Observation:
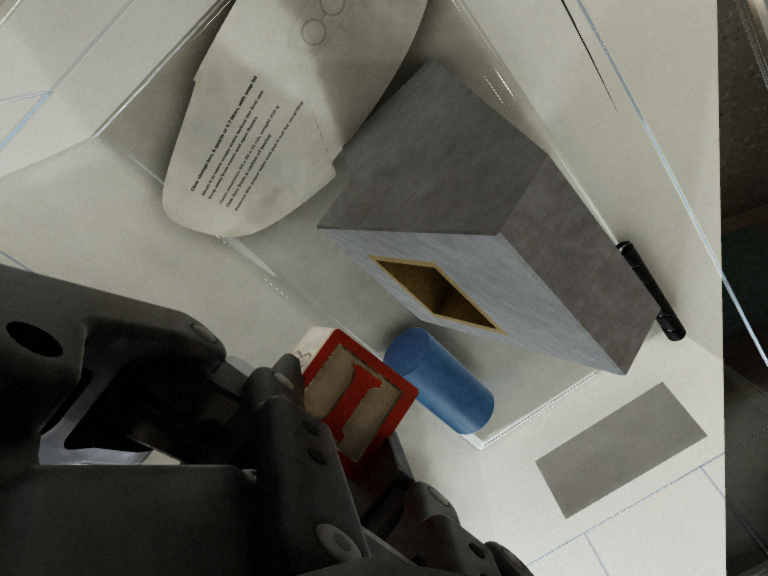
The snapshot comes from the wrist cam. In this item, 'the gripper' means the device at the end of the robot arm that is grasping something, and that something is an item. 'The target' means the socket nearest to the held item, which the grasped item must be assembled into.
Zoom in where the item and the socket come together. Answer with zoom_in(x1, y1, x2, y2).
zoom_in(250, 170, 550, 470)
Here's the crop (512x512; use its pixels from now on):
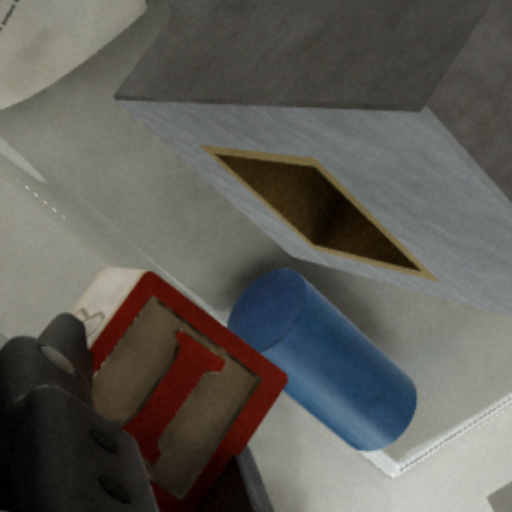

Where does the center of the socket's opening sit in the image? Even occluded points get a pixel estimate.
(314, 210)

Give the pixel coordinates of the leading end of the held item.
(192, 316)

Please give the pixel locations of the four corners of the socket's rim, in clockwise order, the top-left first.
(214, 153), (314, 166), (422, 271), (314, 244)

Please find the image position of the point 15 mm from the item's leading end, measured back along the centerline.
(140, 390)

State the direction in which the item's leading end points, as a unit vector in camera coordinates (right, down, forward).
[0.56, -0.79, 0.24]

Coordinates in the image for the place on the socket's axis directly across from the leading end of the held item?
(226, 345)

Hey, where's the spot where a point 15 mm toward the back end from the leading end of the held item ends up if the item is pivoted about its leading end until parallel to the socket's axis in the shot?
(142, 391)

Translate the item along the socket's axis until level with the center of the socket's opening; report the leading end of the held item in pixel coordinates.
(284, 177)

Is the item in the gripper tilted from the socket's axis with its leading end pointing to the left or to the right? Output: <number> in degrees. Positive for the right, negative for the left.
+1

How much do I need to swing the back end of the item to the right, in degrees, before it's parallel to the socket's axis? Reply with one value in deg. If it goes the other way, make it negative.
+1

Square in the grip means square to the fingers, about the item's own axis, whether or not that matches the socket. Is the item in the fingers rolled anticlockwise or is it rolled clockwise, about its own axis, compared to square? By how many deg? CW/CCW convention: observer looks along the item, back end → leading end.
Clockwise, 5 degrees

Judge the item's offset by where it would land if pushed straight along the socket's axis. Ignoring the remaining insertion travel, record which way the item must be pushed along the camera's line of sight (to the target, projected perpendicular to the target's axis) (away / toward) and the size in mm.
Away, 7.6 mm

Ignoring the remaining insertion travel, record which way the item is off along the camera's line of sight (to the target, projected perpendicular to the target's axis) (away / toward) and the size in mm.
Toward, 7.6 mm

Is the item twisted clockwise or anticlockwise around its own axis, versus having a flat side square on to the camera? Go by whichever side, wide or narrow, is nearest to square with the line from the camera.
Clockwise

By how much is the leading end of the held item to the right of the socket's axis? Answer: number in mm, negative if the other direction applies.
-7.8

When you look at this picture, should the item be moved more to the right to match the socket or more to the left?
right

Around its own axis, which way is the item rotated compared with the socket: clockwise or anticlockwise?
Anticlockwise
